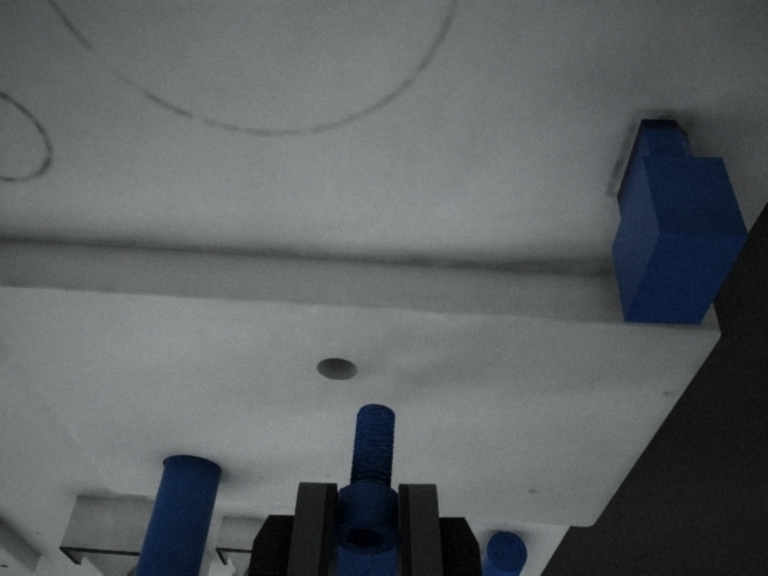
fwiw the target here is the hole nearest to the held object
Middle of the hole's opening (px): [337, 369]
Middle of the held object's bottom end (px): [376, 413]
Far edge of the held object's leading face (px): [374, 425]
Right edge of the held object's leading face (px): [395, 415]
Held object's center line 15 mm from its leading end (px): [371, 474]
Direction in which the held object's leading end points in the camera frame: [0.06, -0.67, 0.74]
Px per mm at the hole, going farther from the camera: 2.4
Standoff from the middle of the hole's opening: 8.9 mm
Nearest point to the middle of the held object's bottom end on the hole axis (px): [332, 405]
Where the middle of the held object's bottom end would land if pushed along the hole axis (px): [379, 377]
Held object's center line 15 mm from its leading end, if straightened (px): [370, 480]
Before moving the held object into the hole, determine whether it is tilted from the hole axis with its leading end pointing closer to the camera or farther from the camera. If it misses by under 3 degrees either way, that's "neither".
Farther
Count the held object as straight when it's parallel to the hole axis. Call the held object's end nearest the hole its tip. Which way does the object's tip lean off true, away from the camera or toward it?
Away
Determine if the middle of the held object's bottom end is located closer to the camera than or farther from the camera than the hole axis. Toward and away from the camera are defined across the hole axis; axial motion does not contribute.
Farther
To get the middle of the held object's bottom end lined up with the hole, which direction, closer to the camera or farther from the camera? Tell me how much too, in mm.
1.5 mm closer
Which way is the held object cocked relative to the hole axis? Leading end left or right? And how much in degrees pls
0 degrees
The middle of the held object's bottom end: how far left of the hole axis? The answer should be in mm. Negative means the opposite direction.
-9.4
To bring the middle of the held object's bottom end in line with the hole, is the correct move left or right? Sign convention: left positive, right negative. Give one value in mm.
9.4
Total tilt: 10 degrees
